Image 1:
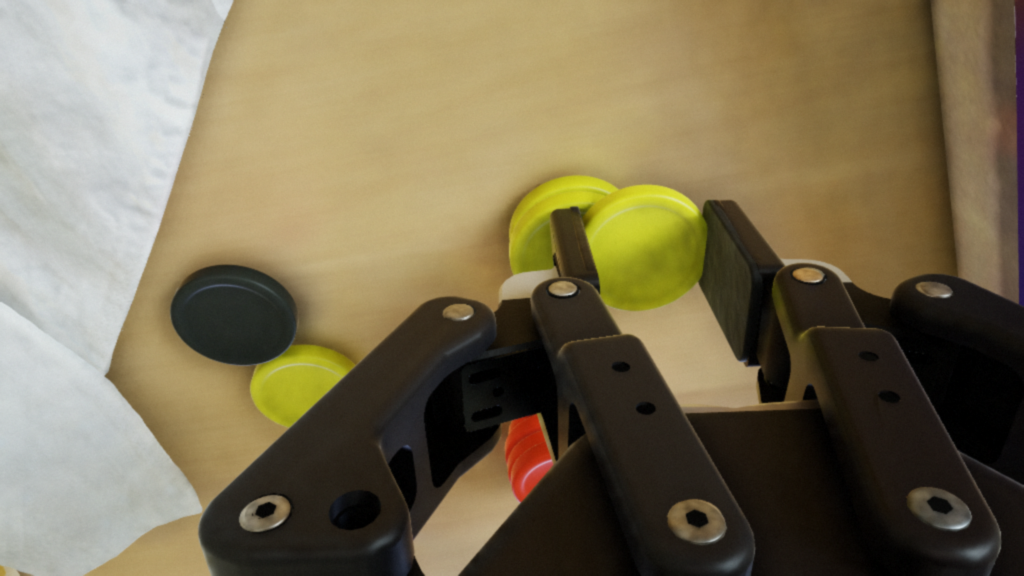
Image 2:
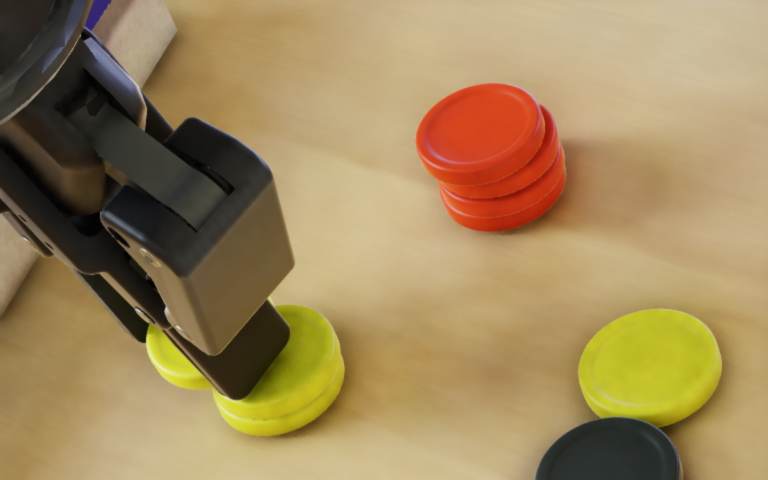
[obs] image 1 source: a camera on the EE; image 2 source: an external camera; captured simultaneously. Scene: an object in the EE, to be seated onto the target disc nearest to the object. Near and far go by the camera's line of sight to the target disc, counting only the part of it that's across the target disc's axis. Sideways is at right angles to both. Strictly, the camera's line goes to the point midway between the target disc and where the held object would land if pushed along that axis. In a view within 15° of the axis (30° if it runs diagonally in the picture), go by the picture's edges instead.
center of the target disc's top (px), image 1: [575, 258]
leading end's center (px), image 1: [638, 244]
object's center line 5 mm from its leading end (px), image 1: [642, 255]
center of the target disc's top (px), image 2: [269, 352]
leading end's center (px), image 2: [215, 336]
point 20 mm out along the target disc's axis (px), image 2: [242, 295]
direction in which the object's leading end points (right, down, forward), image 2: [0.33, 0.61, 0.72]
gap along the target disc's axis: 1.8 mm
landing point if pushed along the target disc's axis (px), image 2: [218, 340]
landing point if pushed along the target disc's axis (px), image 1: [637, 240]

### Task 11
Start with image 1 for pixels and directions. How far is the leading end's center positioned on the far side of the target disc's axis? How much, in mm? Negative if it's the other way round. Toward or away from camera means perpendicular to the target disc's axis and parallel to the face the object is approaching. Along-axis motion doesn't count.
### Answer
-0.3

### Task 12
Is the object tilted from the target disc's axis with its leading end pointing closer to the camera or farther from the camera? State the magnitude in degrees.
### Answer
6° farther

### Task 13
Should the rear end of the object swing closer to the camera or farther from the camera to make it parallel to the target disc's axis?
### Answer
farther

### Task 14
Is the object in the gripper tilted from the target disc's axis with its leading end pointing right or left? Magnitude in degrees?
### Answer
0°

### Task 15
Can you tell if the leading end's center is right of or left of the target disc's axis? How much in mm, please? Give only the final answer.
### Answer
15.2 mm right
